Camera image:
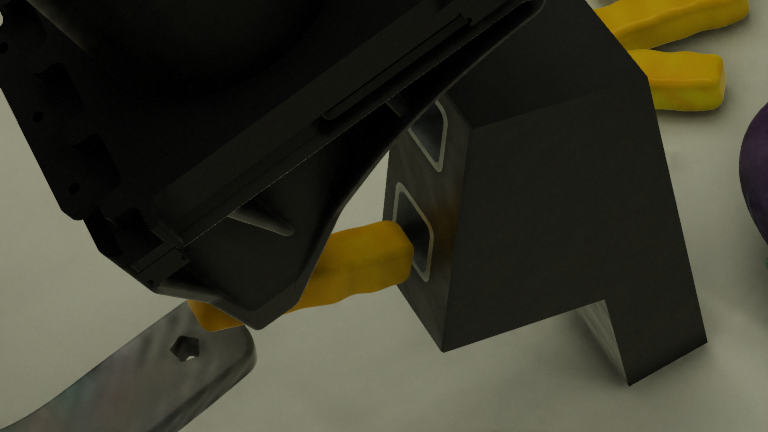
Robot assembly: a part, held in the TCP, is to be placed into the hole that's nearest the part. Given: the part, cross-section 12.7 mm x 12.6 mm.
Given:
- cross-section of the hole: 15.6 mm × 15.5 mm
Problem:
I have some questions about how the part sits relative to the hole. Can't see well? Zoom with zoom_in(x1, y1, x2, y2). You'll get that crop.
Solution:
zoom_in(240, 120, 460, 340)
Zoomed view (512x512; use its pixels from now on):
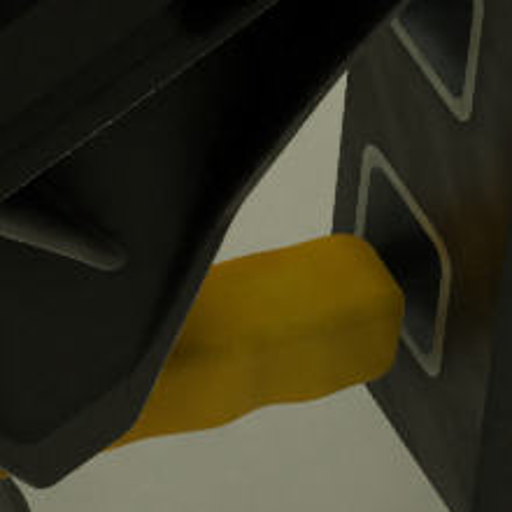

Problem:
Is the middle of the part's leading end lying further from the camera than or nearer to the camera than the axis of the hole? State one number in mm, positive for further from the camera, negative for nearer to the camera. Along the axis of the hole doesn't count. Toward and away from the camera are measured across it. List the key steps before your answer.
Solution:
Leading end at (384, 301), hole at (401, 260)
Gap along the axis ≈ 2.1 mm
Pushed straight in, it lands at (402, 295)
Its miss has a component of 9.5 px further from the camera
Scale that way ≈ 3.7 px/mm
Offset = 9.5 / 3.7 = 2.6 mm
Answer: +2.6

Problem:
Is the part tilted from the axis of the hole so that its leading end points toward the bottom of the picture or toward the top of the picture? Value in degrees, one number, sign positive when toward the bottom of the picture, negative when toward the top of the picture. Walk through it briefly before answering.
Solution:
Leading end at (384, 301)
20 mm back along its center line: (204, 345)
If it were straight, that would be at (204, 358)
The difference has a component of 11.5 px toward the top of the picture
At about 10.15 px/mm, that's 11.5 / 10.15 = 1.1 mm
Its rear end leans asin(1.1 / 20) = 3° that way, so its leading end points toward the bottom of the picture
Answer: +3

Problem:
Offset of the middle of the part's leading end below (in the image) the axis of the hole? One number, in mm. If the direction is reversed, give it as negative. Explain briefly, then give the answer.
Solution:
Leading end at (384, 301), hole at (401, 260)
Gap along the axis ≈ 2.1 mm
Pushed straight in, it lands at (402, 295)
Its miss has a component of 34.4 px toward the bottom of the picture
Scale that way ≈ 10.03 px/mm
Offset = 34.4 / 10.03 = 3.4 mm
Answer: +3.4

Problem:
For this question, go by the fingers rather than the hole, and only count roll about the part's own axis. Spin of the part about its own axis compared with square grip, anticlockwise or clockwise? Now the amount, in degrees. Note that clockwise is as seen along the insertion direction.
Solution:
Anticlockwise, 6°

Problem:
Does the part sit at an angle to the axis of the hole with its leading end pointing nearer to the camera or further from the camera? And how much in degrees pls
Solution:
Further, 3°

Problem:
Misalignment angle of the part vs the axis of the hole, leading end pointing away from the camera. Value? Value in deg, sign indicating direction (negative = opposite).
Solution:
+3

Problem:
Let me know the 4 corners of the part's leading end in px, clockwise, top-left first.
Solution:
(368, 226), (416, 294), (400, 377), (353, 308)

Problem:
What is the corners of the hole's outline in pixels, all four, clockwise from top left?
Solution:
(372, 153), (443, 257), (430, 366), (360, 263)

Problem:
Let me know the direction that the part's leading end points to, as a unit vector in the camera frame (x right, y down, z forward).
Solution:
[0.89, -0.21, 0.41]

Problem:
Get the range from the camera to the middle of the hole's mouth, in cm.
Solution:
60.9 cm
